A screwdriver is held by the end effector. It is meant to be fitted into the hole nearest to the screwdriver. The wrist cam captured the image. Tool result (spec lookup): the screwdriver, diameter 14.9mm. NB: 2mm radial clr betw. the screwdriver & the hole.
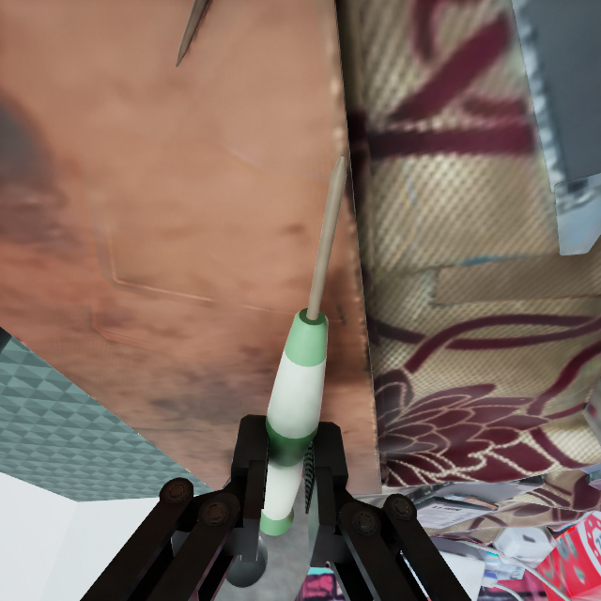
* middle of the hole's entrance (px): [244, 558]
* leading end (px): [274, 515]
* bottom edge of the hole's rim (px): [241, 587]
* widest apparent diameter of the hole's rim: 57 px
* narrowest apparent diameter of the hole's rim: 46 px
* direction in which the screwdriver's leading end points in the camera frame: [-0.12, 0.77, 0.62]
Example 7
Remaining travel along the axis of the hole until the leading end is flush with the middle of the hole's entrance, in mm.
Hard to tell when looking along the axis: probably 15 to 34 mm. A look from the side would settle it.
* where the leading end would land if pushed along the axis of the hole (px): [271, 527]
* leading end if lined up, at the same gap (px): [243, 549]
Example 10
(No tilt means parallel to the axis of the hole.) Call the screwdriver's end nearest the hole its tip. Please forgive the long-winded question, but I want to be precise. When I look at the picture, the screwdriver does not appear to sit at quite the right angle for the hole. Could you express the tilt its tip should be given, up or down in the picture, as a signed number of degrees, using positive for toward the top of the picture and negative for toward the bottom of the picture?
+9°
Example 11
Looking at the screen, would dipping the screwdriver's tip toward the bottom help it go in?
No
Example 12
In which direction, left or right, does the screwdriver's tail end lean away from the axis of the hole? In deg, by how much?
1 deg right
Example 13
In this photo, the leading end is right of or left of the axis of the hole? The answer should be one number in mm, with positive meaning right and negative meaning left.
11
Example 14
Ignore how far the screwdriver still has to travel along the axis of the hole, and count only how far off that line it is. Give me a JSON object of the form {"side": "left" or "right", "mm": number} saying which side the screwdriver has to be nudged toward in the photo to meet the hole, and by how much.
{"side": "left", "mm": 11}
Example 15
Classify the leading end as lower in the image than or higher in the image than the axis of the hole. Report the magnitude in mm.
11 mm higher
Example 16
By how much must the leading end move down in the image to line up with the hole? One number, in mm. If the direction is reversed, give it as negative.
11
